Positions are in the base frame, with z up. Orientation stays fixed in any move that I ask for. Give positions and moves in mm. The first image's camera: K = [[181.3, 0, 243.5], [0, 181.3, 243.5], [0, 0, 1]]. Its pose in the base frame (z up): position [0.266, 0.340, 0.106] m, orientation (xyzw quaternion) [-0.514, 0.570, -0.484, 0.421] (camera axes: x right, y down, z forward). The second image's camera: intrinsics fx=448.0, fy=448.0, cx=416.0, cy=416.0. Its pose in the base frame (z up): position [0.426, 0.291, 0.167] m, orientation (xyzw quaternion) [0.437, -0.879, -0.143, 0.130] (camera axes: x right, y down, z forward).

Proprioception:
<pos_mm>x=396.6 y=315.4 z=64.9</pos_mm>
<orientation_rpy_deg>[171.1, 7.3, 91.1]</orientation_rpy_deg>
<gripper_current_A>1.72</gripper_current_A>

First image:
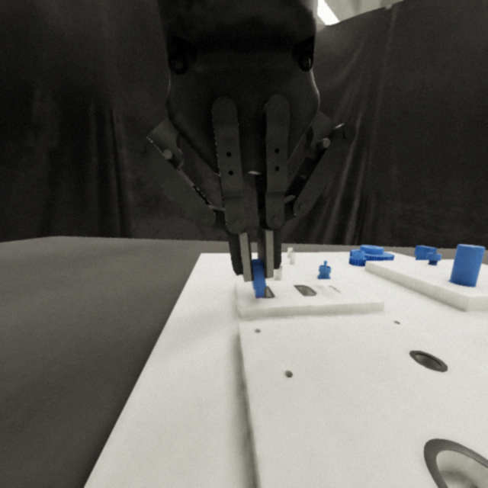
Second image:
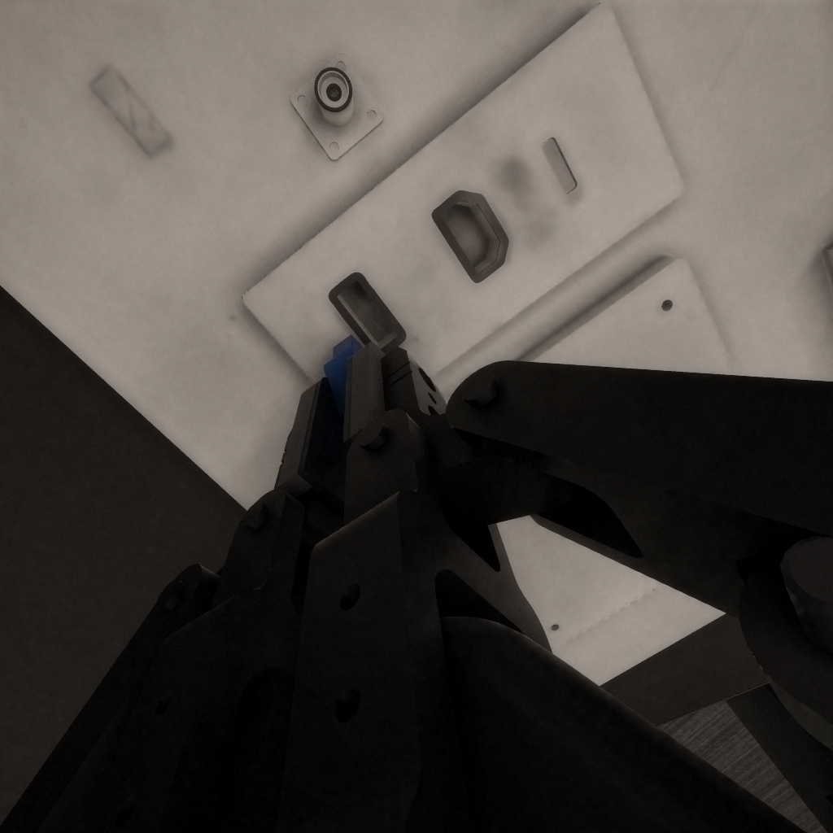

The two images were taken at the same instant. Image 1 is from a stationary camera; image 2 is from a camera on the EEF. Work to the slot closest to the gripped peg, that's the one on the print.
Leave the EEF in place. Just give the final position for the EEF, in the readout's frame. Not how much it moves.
x=396.6 y=315.4 z=64.9
